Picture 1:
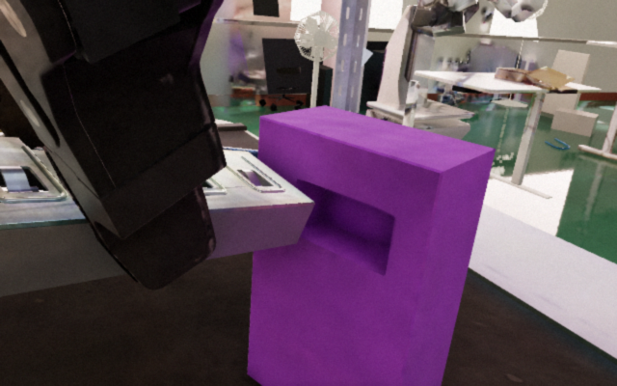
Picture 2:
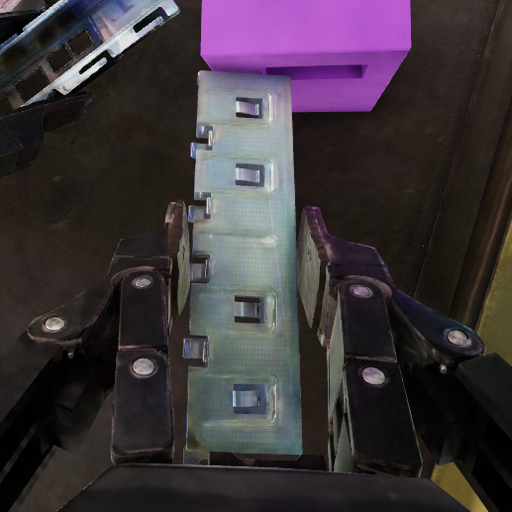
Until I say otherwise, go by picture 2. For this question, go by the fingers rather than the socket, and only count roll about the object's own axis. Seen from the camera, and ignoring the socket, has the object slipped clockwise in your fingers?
Yes
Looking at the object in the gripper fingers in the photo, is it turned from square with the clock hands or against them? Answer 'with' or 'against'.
with
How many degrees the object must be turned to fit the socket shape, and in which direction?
14° counterclockwise
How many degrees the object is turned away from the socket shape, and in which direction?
14° clockwise
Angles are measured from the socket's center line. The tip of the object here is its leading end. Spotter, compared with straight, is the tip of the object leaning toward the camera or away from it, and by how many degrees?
Away from the camera, 12°
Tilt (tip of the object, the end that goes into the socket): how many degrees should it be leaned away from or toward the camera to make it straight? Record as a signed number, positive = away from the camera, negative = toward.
-12°
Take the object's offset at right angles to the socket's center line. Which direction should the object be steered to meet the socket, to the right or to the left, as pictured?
It should be steered to the right.
